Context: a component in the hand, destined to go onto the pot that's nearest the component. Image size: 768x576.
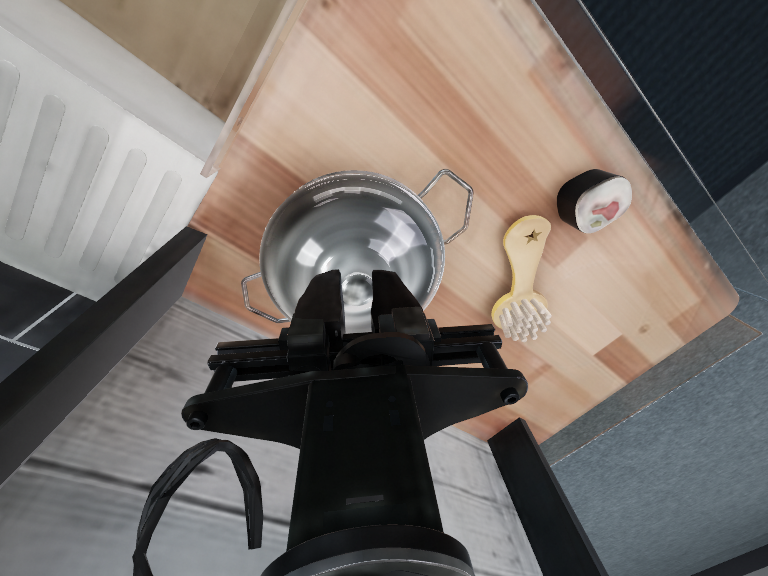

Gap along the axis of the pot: 17 mm
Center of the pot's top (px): (356, 260)
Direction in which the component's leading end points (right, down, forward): [-0.13, -0.49, 0.86]

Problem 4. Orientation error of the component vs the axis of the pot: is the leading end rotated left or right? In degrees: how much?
Left, 1°

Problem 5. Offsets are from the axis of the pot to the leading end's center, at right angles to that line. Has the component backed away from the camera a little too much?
No

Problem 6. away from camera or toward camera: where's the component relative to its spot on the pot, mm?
toward camera, 4 mm
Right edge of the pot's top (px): (441, 253)
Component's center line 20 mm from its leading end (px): (358, 288)
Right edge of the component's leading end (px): (444, 260)
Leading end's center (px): (355, 268)
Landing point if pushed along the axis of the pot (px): (354, 254)
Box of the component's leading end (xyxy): [259, 172, 444, 340]
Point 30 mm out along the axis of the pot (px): (358, 288)
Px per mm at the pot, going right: 1.8
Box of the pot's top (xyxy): [266, 170, 440, 327]
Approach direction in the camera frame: [-0.11, -0.52, 0.85]
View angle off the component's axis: 26°
